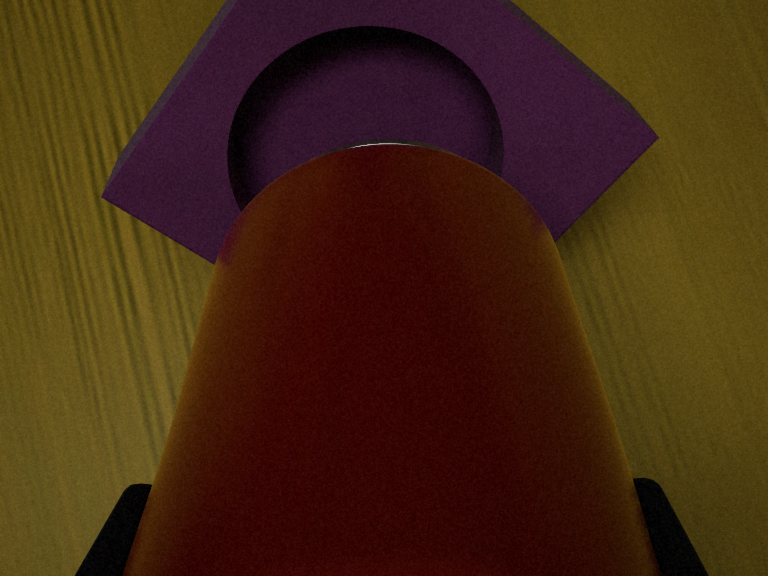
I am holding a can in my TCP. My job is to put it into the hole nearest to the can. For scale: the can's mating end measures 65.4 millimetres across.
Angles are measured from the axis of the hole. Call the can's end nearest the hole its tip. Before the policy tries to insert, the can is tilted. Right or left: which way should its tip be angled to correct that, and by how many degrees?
Left, 4 degrees
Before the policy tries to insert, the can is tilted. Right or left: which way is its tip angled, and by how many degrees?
Right, 4 degrees
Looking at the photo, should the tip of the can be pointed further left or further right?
It should be pointed further left.
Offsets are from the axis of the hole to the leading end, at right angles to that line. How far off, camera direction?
2.1 mm too far from the camera.
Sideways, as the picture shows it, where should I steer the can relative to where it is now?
Further left
